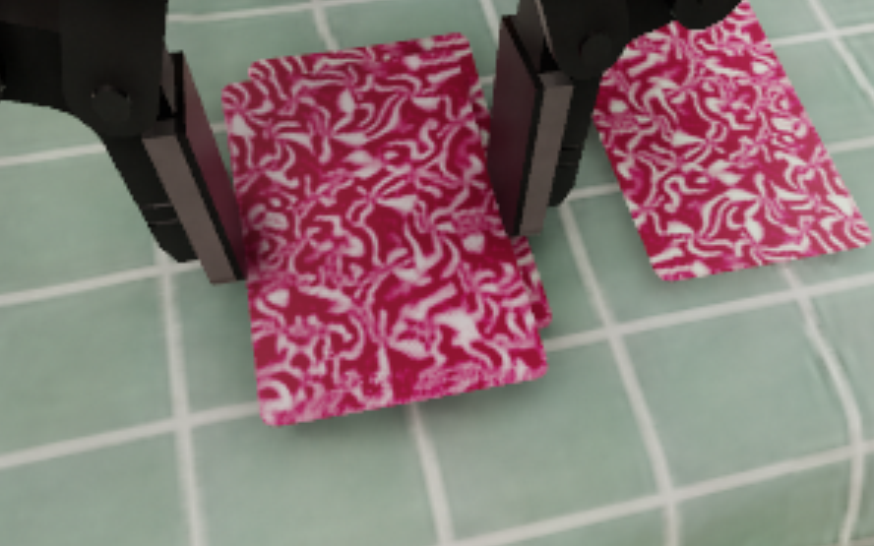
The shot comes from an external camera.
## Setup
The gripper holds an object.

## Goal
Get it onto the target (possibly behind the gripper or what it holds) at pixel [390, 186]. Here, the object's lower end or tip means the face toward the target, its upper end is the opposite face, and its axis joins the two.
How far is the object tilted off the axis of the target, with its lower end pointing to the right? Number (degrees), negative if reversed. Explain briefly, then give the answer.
Lower end at (373, 224)
10 mm back along its center line: (369, 195)
If it were straight, that would be at (370, 195)
The difference has a component of 0.4 px to the left
At about 4.92 px/mm, that's 0.4 / 4.92 = 0.1 mm
Its upper end leans asin(0.1 / 10) = 1° that way, so its lower end points to the right
=> 1
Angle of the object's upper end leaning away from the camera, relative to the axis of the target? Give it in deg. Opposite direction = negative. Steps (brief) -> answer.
Lower end at (373, 224)
10 mm back along its center line: (369, 195)
If it were straight, that would be at (370, 195)
The difference has a component of 0.1 px further from the camera
At about 4.05 px/mm, that's 0.1 / 4.05 = 0.0 mm
Its upper end leans asin(0.0 / 10) = 0° that way
=> 0
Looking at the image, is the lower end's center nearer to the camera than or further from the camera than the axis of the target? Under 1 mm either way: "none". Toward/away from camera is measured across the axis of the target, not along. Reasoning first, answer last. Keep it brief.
Lower end at (373, 224), target at (390, 186)
Gap along the axis ≈ 6.0 mm
Pushed straight on, it lands at (374, 239)
Its miss has a component of 51.9 px nearer to the camera
Scale that way ≈ 3.62 px/mm
Offset = 51.9 / 3.62 = 14.3 mm
=> Nearer
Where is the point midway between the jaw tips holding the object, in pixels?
(373, 220)
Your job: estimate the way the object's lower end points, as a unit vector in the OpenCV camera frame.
[-0.04, 0.36, 0.93]
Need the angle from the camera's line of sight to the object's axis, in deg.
36°
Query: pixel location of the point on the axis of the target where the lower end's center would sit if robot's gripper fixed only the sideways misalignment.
(389, 169)
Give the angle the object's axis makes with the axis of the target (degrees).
1°
